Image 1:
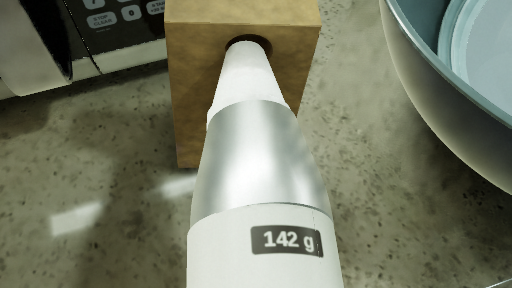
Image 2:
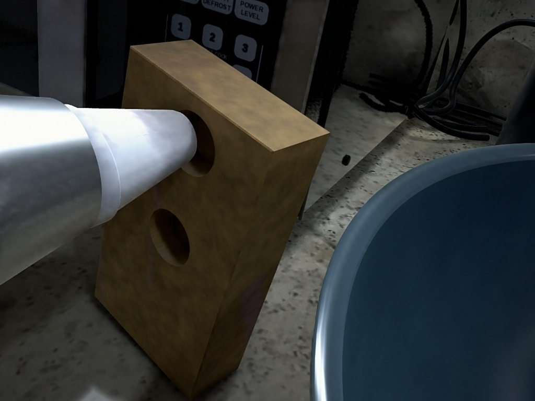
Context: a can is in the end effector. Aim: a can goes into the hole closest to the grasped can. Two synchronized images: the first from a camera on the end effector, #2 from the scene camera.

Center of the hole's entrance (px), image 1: (248, 51)
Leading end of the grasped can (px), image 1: (245, 51)
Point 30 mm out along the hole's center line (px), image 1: (252, 100)
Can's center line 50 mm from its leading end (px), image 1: (251, 139)
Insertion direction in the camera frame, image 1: [-0.07, -0.84, 0.54]
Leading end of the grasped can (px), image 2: (183, 135)
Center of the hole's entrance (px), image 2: (190, 143)
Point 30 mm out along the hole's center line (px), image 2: (115, 164)
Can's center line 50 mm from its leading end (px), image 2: (44, 172)
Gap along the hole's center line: 2.1 mm
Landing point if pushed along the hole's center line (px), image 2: (188, 134)
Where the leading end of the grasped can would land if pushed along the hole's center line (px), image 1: (244, 47)
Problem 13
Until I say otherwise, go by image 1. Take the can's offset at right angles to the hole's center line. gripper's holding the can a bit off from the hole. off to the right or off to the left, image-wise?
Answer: to the left
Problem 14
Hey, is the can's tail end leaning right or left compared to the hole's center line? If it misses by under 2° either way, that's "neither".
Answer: neither
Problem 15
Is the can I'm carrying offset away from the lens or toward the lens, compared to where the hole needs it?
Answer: It's offset toward the lens.
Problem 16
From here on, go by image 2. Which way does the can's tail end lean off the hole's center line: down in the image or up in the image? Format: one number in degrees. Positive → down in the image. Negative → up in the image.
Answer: 0
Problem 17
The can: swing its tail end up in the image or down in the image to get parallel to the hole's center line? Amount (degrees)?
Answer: 0°
